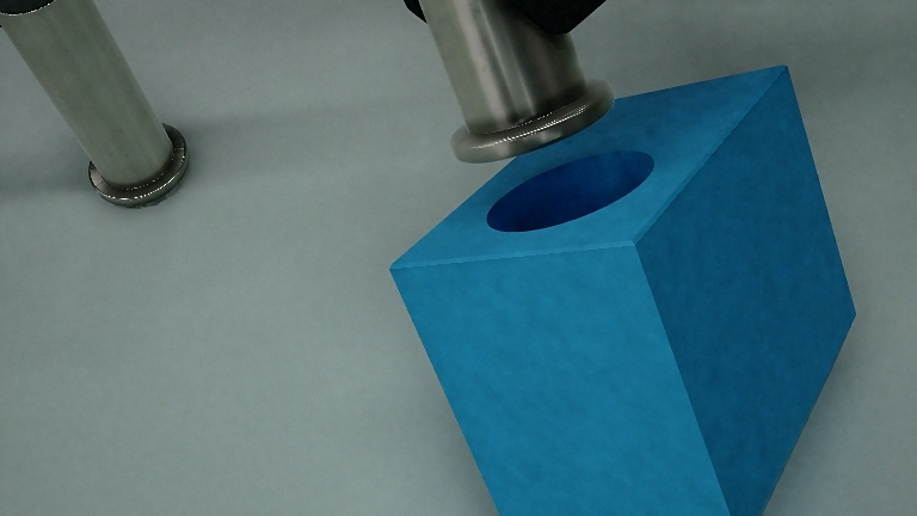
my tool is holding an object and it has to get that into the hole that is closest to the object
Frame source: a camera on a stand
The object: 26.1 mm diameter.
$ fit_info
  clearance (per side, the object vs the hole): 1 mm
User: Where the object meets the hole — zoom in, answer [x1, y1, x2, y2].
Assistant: [330, 0, 750, 420]
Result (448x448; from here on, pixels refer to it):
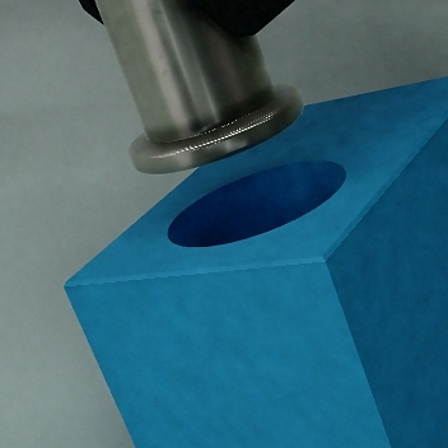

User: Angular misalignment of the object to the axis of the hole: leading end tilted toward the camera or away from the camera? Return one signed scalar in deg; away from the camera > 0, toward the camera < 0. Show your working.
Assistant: Leading end at (218, 138)
10 mm back along its center line: (195, 73)
If it were straight, that would be at (194, 74)
The difference has a component of 0.2 px away from the camera
At about 1.35 px/mm, that's 0.2 / 1.35 = 0.1 mm
Its tail end leans asin(0.1 / 10) = 1° that way, so its leading end points toward the camera
=> -1

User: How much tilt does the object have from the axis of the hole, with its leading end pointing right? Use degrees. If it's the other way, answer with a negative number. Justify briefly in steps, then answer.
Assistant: Leading end at (218, 138)
10 mm back along its center line: (195, 73)
If it were straight, that would be at (194, 74)
The difference has a component of 1.2 px right
At about 7.08 px/mm, that's 1.2 / 7.08 = 0.2 mm
Its tail end leans asin(0.2 / 10) = 1° that way, so its leading end points left
=> -1
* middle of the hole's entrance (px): (255, 202)
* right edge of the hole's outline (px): (344, 168)
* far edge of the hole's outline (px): (245, 176)
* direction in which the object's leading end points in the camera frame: [0.35, 0.88, 0.32]
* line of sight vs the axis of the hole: 72°
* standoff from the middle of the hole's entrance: 11.3 mm
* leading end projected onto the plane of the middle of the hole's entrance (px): (244, 207)
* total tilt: 1°
